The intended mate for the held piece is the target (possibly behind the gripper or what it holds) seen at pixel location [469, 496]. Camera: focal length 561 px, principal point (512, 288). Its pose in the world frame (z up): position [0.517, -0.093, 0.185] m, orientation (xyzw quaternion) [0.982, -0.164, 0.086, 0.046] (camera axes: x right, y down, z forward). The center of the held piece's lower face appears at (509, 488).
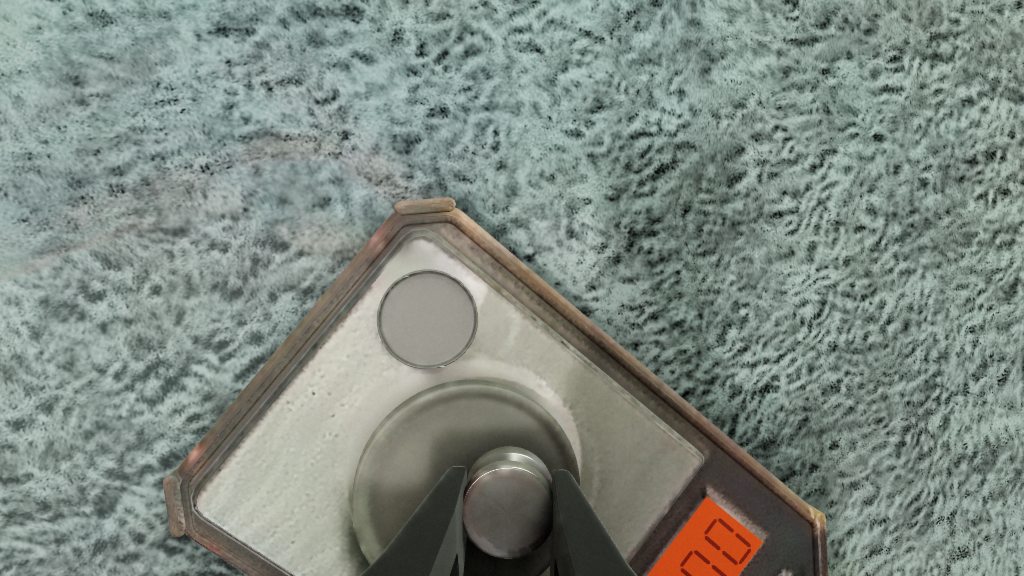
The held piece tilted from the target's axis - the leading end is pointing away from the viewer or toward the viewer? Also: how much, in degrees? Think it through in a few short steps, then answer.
Leading end at (509, 488)
10 mm back along its center line: (507, 510)
If it were straight, that would be at (519, 511)
The difference has a component of 4.4 px toward the viewer
At about 5.36 px/mm, that's 4.4 / 5.36 = 0.8 mm
Its back end leans asin(0.8 / 10) = 5° that way, so its leading end points away from the viewer
Answer: Away, 5 degrees

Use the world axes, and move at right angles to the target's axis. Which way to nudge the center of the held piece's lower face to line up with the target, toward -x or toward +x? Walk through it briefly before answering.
Move to the right ≈ -7.8 mm, along [1.00, -0.01, 0.00]
Move away from the viewer ≈ 0.2 mm, along [-0.01, -1.00, 0.00]
x: -7.8 × 1.0 + 0.2 × -0.01 = -7.8 mm
Answer: -x

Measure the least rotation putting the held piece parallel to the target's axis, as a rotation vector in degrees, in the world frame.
[5, 11, 0]

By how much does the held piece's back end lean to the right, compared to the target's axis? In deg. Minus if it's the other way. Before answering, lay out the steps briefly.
Leading end at (509, 488)
10 mm back along its center line: (507, 510)
If it were straight, that would be at (519, 511)
The difference has a component of 11.0 px to the left
At about 5.7 px/mm, that's 11.0 / 5.7 = 1.9 mm
Its back end leans asin(1.9 / 10) = 11° that way, so its leading end points to the right
Answer: -11

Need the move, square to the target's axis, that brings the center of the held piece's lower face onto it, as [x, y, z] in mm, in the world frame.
[-7.8, -0.1, 0.0]

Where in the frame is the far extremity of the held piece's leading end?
(522, 528)

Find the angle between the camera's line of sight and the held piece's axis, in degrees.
22 degrees

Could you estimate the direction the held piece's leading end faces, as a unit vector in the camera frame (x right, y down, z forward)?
[0.02, -0.05, 1.00]

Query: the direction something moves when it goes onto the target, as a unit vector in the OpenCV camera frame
[-0.18, -0.06, 0.98]

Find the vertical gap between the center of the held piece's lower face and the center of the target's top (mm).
3.5 mm

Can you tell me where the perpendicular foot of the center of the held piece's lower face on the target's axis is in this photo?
(471, 504)

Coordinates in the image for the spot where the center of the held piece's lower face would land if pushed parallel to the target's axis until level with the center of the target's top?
(506, 481)
